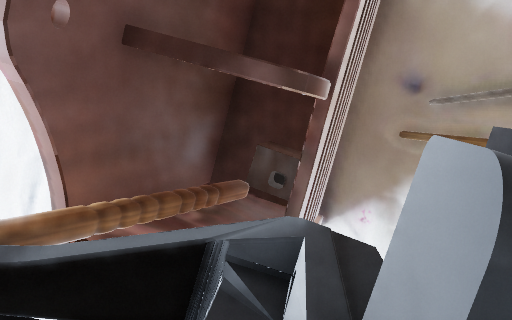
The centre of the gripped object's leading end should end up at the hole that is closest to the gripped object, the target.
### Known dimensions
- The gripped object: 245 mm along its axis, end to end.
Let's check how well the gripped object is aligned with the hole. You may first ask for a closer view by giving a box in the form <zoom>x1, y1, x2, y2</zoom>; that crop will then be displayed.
<zoom>210, 130, 310, 230</zoom>
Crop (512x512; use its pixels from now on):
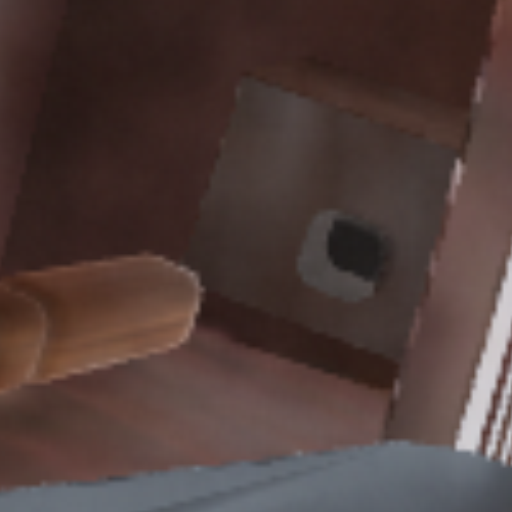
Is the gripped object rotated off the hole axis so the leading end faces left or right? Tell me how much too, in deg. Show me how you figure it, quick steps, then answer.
Leading end at [161, 300]
20 mm back along its center line: [56, 322]
If it were straight, that would be at [92, 338]
The difference has a component of 36.8 px left
At about 12.57 px/mm, that's 36.8 / 12.57 = 2.9 mm
Its tail end leans asin(2.9 / 20) = 8° that way, so its leading end points right
Answer: 8° right
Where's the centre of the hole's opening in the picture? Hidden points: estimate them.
[342, 255]
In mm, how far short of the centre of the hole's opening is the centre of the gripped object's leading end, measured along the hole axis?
Unclear when looking along the axis: about 22 to 48 mm. A look from the side would settle it.
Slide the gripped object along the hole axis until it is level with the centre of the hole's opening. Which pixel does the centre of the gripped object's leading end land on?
[252, 251]
